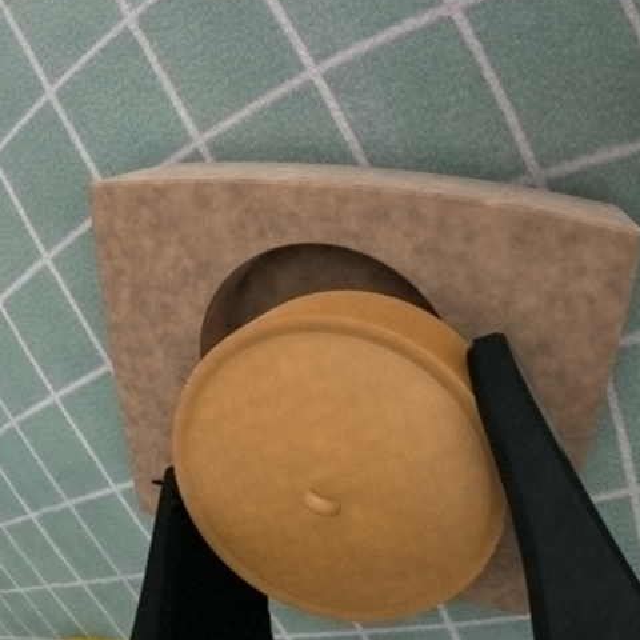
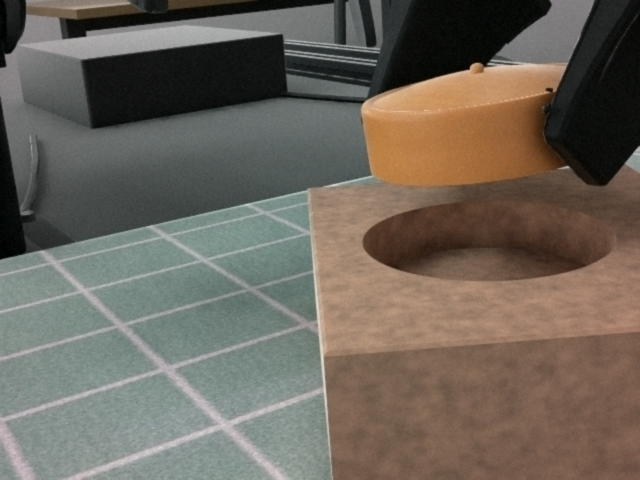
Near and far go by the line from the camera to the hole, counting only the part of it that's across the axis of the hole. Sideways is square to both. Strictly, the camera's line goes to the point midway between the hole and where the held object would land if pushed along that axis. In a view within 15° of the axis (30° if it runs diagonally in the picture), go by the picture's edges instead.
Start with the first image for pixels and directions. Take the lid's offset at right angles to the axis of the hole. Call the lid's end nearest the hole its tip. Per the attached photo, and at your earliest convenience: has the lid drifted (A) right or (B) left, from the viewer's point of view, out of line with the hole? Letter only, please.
A
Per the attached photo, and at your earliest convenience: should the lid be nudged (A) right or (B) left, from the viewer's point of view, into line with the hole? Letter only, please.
B
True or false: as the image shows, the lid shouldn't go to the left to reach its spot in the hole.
False
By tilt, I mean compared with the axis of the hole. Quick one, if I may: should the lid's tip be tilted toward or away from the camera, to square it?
Toward
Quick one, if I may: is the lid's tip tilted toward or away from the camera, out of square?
Away
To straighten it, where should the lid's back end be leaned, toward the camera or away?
It should be leaned away from the camera.
